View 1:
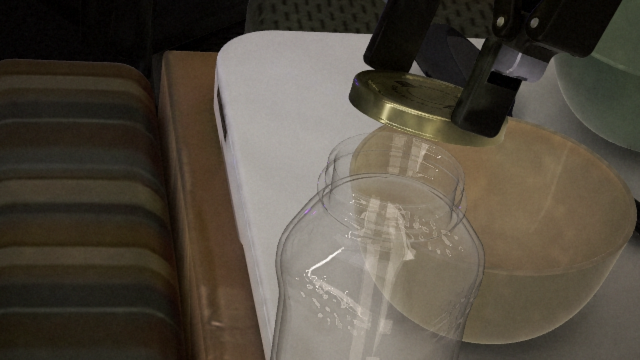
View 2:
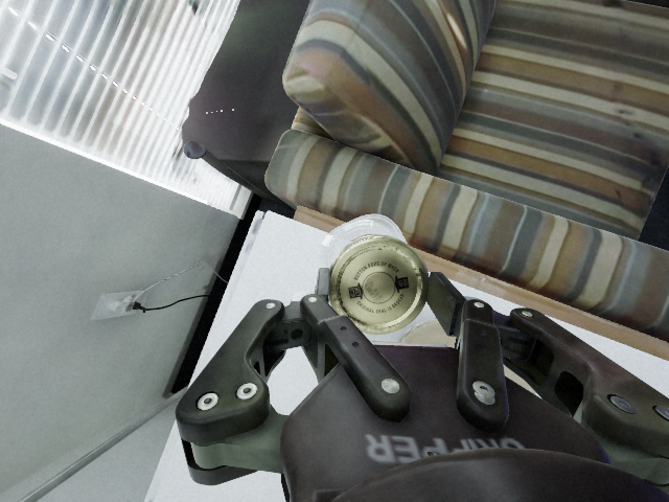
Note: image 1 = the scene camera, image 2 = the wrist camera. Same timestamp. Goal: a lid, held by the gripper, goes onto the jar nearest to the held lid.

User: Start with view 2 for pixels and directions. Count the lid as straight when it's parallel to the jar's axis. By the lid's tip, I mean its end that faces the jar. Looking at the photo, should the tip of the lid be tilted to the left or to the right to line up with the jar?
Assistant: To the right.
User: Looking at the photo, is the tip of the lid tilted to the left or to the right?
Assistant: To the left.
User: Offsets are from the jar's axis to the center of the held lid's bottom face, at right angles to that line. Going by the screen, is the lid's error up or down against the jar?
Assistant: The error is down on the screen.
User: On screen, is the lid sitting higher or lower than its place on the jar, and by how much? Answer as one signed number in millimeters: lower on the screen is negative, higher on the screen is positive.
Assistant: -17 mm
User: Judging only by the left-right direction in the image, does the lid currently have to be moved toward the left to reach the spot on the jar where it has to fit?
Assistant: Yes
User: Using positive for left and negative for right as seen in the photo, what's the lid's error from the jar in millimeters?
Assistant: -9 mm
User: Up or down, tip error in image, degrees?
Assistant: Up 14°
